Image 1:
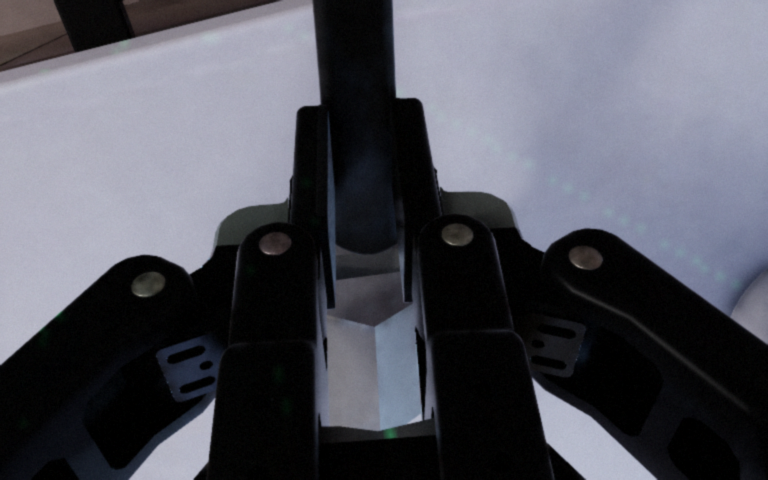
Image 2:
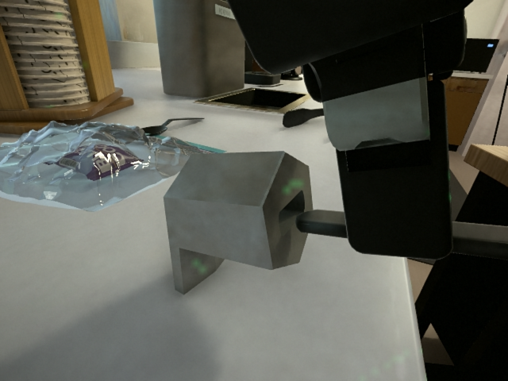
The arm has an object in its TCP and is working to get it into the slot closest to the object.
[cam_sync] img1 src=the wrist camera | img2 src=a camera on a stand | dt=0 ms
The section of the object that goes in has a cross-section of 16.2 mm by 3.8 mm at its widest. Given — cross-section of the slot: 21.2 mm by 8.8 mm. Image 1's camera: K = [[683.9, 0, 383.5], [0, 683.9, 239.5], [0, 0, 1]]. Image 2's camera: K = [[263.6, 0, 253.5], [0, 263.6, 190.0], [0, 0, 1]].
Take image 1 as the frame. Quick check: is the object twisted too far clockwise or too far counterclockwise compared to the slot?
clockwise
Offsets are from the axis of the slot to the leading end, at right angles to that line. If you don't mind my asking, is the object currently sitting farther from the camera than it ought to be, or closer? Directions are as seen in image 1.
farther
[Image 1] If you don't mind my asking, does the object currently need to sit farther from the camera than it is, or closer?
closer
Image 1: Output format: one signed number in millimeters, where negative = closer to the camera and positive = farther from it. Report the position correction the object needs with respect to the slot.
-1.6
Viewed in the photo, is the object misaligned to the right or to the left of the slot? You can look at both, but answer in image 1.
Right
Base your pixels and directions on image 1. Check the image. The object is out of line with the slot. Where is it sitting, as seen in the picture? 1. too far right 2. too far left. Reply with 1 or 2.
1
